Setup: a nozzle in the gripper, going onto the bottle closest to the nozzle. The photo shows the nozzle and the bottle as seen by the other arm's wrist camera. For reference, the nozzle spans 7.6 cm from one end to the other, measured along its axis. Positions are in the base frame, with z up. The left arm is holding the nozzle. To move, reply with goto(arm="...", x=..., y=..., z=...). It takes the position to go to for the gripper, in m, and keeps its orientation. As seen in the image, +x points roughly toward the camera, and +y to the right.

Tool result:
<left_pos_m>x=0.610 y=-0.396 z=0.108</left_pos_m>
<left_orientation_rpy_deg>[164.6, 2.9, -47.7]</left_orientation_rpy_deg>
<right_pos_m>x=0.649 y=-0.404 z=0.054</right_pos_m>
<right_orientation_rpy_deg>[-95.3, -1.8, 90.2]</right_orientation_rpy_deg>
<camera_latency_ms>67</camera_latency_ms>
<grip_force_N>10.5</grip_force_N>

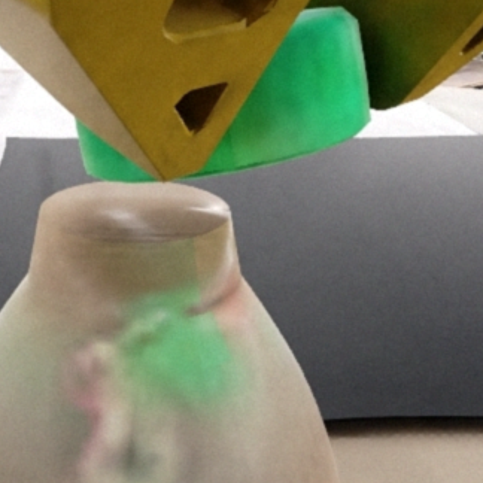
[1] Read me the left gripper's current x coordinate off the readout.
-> 0.610 m
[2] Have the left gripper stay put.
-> goto(arm="left", x=0.610, y=-0.396, z=0.108)
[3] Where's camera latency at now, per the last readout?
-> 67 ms
